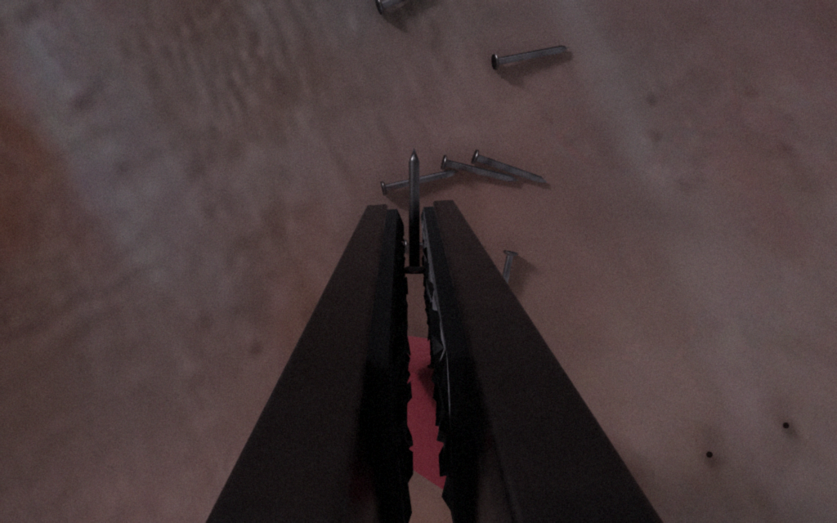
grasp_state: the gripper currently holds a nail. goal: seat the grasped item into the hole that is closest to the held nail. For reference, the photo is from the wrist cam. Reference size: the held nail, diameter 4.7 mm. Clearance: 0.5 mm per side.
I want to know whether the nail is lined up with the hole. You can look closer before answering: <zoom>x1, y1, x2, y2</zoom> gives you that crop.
<zoom>280, 100, 650, 470</zoom>
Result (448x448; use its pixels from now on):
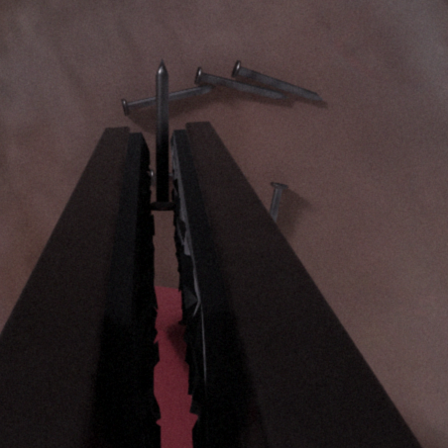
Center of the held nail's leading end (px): (162, 209)
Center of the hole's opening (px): (194, 320)
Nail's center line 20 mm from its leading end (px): (162, 84)
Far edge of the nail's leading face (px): (162, 207)
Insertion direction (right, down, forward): [0.14, 0.99, 0.01]
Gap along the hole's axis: 19.5 mm
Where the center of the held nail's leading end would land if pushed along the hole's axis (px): (179, 327)
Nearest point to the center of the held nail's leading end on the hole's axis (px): (177, 206)
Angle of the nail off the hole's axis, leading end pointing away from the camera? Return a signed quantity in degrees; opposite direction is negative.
5
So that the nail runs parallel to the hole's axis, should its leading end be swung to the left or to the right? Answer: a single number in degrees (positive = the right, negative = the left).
8
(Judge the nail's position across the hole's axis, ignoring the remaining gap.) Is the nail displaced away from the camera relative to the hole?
No
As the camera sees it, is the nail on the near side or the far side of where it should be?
the near side
